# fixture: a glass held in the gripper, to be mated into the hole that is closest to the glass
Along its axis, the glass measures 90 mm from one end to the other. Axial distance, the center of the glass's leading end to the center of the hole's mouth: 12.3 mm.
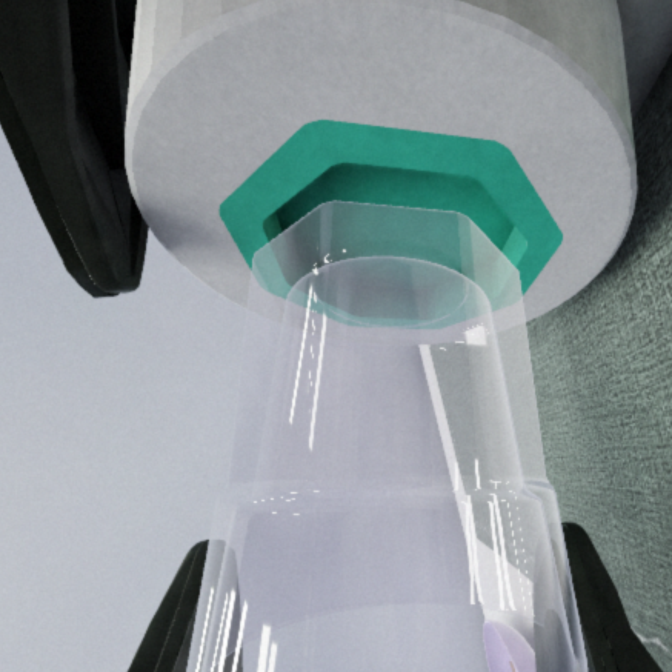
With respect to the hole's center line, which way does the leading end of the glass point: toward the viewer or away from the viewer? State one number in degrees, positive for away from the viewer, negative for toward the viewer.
0.6
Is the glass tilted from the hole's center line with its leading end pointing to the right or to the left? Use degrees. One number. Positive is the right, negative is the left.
-0.1
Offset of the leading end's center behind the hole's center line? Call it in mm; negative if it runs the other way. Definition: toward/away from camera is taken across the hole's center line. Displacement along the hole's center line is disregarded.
-8.0
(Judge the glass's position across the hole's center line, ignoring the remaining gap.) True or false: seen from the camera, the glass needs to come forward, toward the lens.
False
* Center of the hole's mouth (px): x=399, y=266
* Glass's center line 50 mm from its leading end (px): x=394, y=480
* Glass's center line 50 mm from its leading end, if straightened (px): x=394, y=481
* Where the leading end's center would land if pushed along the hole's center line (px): x=391, y=248
